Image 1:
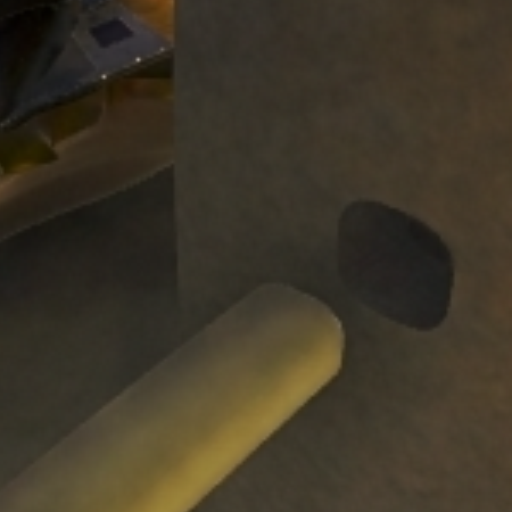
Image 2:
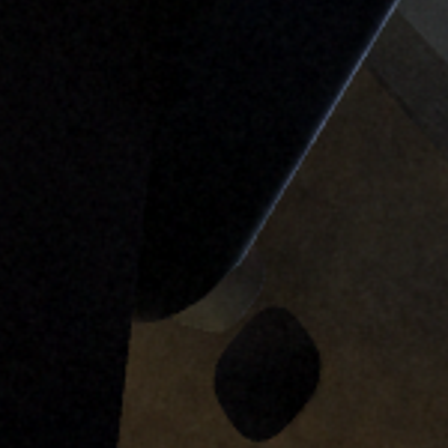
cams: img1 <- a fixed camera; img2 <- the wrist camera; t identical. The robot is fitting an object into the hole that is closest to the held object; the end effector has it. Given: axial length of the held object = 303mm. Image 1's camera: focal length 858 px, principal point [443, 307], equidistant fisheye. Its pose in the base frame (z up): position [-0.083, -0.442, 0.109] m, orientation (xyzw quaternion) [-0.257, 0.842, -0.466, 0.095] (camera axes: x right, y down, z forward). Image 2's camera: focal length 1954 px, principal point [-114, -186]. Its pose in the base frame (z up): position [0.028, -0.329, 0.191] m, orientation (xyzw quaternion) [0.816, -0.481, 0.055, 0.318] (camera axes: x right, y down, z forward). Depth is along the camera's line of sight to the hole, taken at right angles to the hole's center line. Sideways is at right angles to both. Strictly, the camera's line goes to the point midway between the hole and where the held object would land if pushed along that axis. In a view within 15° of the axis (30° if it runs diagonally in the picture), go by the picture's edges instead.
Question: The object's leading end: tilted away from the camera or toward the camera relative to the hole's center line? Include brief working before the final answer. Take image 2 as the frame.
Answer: If it were straight, the object would be seen about 41° from end-on
It's seen about 45° from end-on
Its back end leans 45 - 41 = 4° away from the camera, so its leading end points toward the camera
=> toward
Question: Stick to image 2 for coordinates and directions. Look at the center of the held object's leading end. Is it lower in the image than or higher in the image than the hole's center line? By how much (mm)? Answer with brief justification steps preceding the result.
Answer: Leading end at [232, 282], hole at [265, 373]
Gap along the axis ≈ 6.0 mm
Pushed straight in, it lands at [266, 294]
Its miss has a component of 75.2 px up in the image
Scale that way ≈ 9.3 px/mm
Offset = 75.2 / 9.3 = 8.1 mm
=> higher, 8.1 mm
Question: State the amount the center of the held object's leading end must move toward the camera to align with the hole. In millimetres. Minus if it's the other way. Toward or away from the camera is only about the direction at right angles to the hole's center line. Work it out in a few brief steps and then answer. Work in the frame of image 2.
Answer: Image 2: leading end at [232, 282], hole at [265, 373]
Image 1: leading end at [304, 324], hole at [391, 266]
Let g be the gap along the axis, d the offset away from image 2's camera, and s the offset downward in image 2
s ≈ -8.1 mm
In image 2 it looks 5.7 mm out along the axis: 0.63 g + 0.77 d + 0.02 s = 5.7
In image 1 it looks -0.1 mm across the axis (down is positive): 0.95 d + 0.33 s = -0.1
Solving: g = 6.0 mm, d = 2.7 mm
=> 2.7
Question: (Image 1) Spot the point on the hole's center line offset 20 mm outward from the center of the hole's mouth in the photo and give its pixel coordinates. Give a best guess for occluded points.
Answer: [247, 364]
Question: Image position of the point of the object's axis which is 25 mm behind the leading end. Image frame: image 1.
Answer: [123, 480]
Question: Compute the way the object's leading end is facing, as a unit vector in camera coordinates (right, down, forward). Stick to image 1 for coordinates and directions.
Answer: [0.50, -0.50, 0.71]
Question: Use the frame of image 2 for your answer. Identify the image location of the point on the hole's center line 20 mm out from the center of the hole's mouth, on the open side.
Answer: [144, 336]
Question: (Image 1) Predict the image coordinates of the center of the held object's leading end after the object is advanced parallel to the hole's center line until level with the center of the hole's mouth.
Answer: [342, 298]
